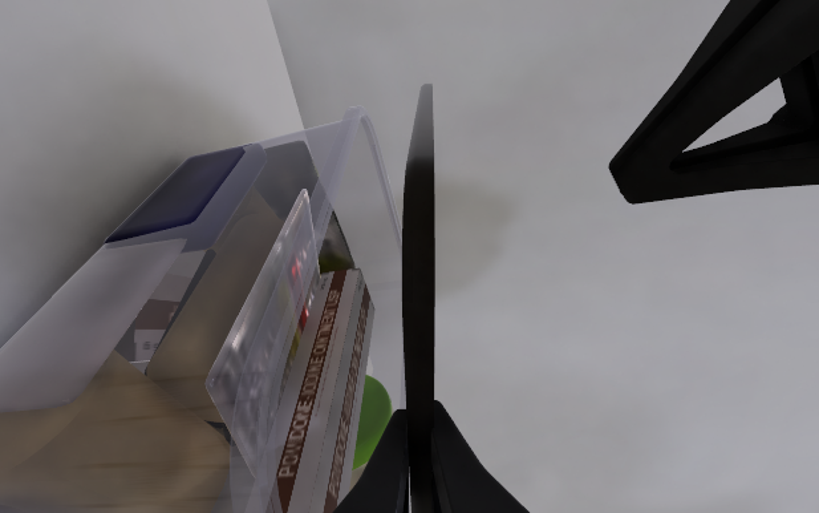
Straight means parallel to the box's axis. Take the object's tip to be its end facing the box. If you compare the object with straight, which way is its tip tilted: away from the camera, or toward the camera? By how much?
Toward the camera, 5 degrees
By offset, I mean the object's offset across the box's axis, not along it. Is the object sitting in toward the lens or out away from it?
out
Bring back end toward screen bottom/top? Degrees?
Toward screen top, 7°
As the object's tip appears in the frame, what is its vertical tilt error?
Tip tilted up
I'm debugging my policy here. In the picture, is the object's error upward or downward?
Upward
